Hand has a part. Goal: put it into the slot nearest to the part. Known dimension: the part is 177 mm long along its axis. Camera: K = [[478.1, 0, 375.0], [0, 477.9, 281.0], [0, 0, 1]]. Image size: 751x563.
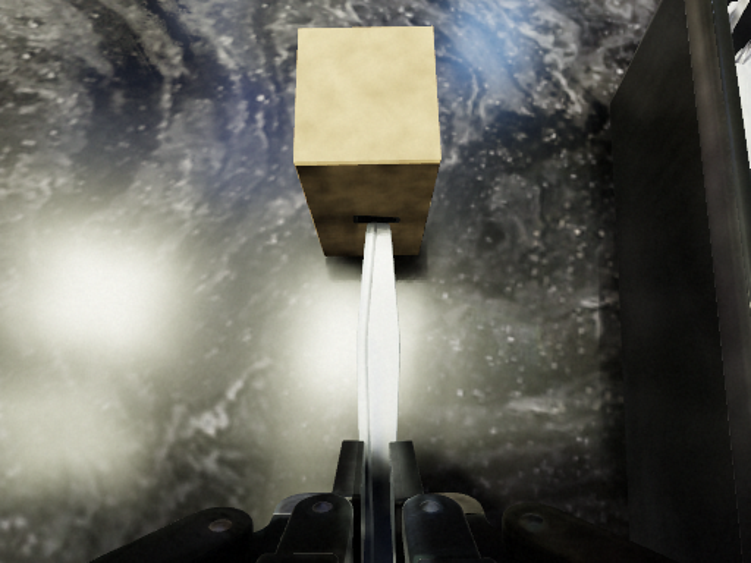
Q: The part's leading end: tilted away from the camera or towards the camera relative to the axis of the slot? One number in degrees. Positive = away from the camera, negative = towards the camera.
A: -9

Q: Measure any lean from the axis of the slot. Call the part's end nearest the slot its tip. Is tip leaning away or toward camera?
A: toward

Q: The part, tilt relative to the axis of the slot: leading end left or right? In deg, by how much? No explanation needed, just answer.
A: Right, 1°

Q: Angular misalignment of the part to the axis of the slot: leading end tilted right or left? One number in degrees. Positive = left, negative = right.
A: -1
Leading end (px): [378, 222]
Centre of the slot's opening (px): [376, 219]
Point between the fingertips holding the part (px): [378, 473]
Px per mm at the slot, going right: 3.3
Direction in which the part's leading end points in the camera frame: [0.01, -0.99, 0.13]
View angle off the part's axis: 75°
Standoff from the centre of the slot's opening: 1 mm
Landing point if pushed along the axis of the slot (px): [378, 220]
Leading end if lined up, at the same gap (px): [376, 221]
